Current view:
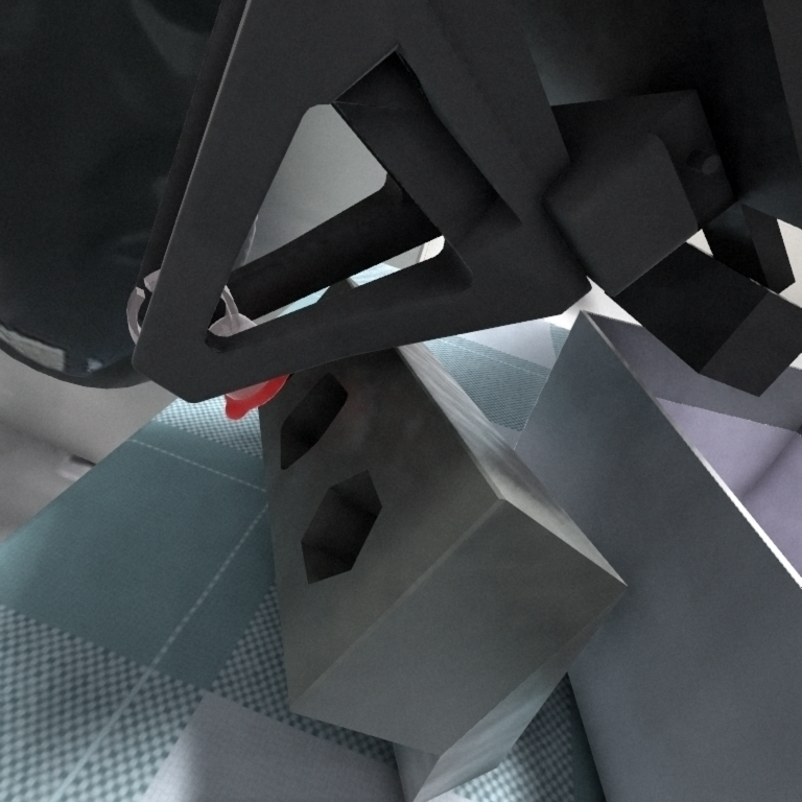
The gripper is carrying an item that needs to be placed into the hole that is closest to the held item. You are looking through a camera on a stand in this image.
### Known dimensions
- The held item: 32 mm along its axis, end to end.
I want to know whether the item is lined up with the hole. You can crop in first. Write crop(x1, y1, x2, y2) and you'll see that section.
crop(80, 210, 450, 580)
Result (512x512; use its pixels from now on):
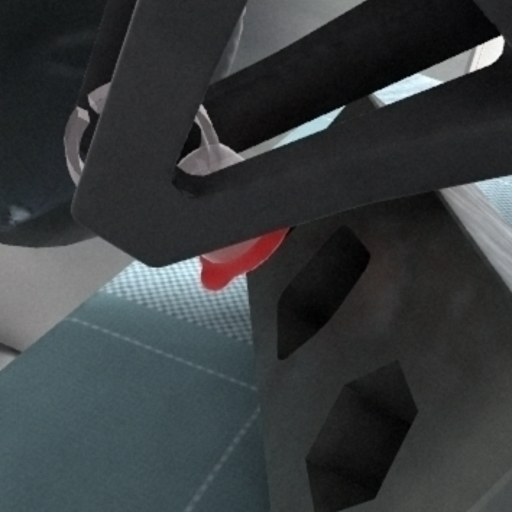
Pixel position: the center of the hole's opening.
(318, 288)
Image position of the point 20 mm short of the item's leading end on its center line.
(155, 156)
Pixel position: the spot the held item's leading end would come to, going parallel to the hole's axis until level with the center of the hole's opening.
(312, 266)
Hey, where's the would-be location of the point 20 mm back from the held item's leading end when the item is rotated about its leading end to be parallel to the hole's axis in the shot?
(143, 154)
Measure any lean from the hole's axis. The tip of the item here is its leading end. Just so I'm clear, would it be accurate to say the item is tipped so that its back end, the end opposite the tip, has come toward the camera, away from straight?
Yes
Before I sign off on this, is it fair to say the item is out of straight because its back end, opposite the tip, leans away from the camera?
No
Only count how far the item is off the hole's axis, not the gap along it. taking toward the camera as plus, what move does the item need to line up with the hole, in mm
+7.4 mm
